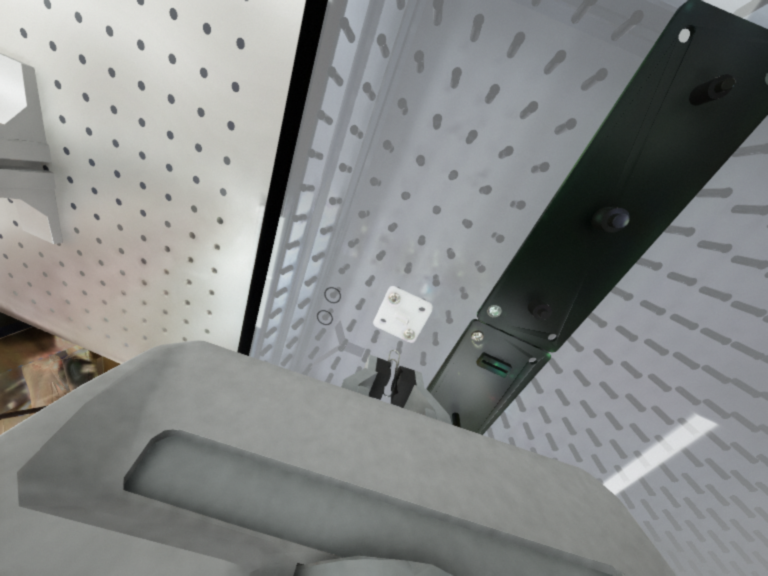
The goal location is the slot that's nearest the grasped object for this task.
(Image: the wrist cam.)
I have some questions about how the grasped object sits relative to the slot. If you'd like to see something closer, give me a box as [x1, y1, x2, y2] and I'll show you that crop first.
[350, 290, 450, 390]
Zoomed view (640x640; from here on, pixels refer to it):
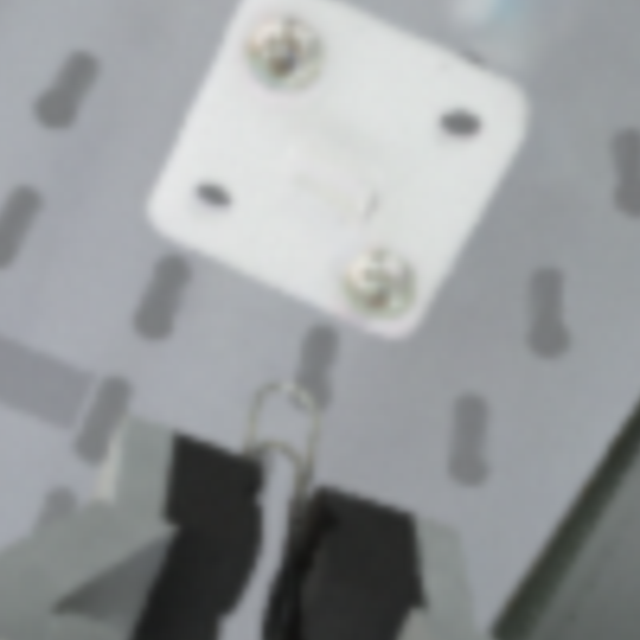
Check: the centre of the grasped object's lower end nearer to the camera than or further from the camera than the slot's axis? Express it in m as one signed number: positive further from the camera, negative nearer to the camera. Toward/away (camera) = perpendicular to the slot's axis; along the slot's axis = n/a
0.006
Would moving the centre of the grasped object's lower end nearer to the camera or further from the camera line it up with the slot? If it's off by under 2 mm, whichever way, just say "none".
Nearer
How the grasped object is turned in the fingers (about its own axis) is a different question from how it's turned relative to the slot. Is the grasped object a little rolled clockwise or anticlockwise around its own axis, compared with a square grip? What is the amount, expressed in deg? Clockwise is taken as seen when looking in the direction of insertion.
Unclear from this view: probably between 11.0° clockwise and 17.0° anticlockwise. I'd look again from closer, or from another side.
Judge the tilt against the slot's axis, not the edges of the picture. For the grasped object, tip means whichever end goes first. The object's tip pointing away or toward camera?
toward
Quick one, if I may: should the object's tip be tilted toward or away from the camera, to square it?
Away
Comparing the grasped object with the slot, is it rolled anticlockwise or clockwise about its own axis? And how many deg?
Unclear from this view: probably between 13.0° clockwise and 15.0° anticlockwise. I'd look again from closer, or from another side.
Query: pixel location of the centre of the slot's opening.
[328, 193]
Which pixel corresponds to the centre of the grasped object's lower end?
[291, 384]
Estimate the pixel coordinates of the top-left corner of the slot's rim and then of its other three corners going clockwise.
[296, 170], [366, 202], [358, 216], [289, 184]
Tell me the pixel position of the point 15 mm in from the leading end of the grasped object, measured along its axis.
[270, 502]
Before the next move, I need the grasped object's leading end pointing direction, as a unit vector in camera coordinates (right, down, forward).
[0.18, -0.61, 0.77]
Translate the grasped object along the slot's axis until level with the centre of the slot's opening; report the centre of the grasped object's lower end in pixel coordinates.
[325, 235]
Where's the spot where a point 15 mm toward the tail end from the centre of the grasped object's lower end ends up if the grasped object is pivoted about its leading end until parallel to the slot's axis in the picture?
[271, 471]
